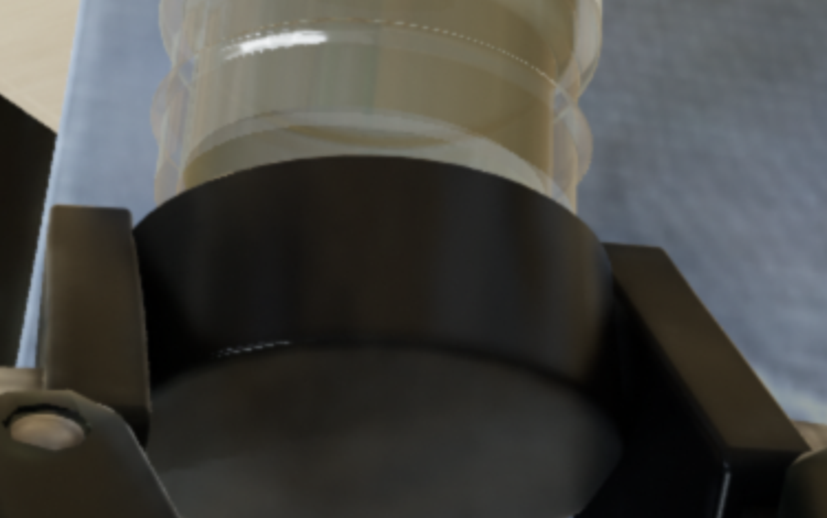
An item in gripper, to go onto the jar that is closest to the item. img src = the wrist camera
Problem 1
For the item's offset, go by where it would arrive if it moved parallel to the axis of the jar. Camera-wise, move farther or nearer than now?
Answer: Farther
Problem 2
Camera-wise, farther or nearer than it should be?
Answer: Nearer
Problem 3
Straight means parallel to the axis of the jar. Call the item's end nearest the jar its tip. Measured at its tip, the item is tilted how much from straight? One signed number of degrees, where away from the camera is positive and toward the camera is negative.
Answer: +5.2°
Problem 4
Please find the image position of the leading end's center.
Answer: (357, 286)
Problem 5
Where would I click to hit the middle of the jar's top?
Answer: (359, 216)
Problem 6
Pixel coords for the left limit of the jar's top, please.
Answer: (152, 196)
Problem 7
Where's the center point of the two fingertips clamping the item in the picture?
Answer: (336, 323)
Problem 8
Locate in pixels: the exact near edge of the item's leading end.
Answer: (365, 151)
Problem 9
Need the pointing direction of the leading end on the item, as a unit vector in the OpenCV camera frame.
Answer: [0.07, -0.79, 0.60]
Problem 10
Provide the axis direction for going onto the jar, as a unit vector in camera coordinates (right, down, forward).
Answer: [0.16, -0.84, 0.52]
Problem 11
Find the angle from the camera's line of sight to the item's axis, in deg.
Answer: 60.6
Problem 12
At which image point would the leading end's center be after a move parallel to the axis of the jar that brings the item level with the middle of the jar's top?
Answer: (363, 206)
